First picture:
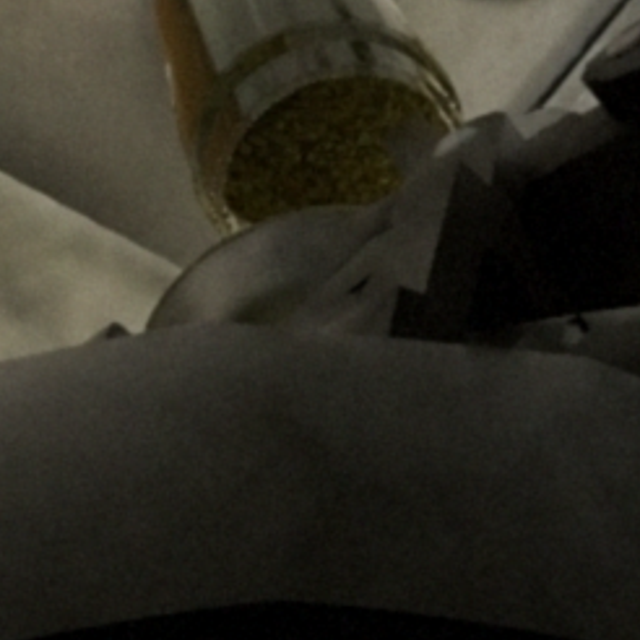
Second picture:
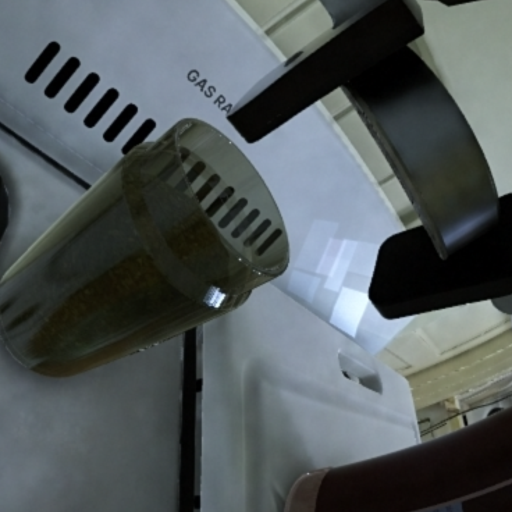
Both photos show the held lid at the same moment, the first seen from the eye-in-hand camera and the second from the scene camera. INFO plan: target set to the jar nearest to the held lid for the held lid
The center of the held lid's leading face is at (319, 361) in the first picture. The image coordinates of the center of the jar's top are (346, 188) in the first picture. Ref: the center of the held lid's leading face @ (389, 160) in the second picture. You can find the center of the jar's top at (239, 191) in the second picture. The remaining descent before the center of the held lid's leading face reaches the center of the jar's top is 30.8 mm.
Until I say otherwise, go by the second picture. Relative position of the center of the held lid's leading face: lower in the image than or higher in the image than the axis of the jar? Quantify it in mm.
Lower, 11.4 mm
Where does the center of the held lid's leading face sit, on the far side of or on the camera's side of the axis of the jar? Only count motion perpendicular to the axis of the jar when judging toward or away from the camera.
Far side
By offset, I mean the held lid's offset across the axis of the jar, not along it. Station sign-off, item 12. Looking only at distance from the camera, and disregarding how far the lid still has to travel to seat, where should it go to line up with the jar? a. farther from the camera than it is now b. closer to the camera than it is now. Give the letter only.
b
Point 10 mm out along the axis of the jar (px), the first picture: (362, 223)
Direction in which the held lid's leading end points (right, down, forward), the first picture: [-0.18, -0.37, 0.91]
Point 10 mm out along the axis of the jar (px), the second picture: (276, 167)
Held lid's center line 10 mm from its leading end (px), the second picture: (428, 135)
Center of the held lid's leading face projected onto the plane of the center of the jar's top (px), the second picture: (271, 232)
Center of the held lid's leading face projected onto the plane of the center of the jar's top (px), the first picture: (278, 231)
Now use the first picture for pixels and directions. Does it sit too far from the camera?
Yes.
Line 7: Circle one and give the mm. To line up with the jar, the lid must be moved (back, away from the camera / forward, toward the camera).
Forward, toward the camera, 2.8 mm
